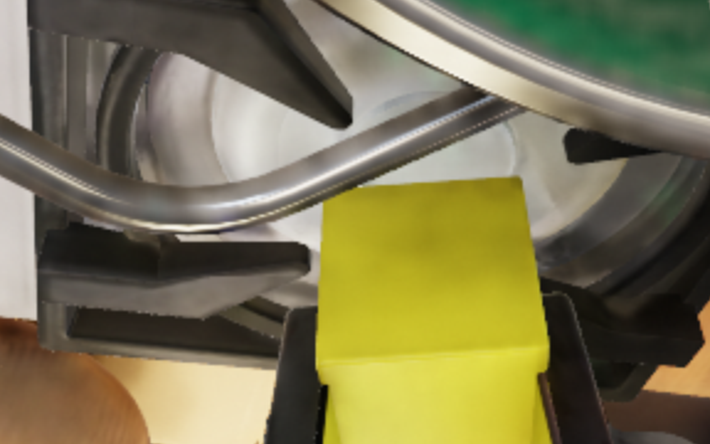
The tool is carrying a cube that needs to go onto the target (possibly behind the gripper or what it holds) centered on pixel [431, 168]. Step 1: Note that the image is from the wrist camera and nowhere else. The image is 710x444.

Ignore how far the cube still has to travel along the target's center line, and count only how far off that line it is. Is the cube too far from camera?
No
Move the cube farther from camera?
Yes
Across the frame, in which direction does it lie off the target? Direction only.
left
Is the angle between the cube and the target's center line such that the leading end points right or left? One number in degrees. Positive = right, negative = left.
1
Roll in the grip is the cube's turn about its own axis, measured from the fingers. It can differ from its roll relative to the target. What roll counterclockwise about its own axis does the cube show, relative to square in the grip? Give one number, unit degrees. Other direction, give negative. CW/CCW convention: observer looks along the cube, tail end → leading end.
1
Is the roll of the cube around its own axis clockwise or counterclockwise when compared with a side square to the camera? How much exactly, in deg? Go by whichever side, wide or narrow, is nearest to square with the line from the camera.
0°
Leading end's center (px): (426, 242)
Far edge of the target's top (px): (436, 221)
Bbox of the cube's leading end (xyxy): [322, 173, 521, 302]
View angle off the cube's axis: 52°
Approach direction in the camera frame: [-0.06, -0.67, 0.74]
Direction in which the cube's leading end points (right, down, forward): [-0.05, -0.69, 0.73]
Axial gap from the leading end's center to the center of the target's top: 22 mm
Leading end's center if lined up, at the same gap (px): (441, 268)
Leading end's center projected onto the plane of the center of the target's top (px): (418, 141)
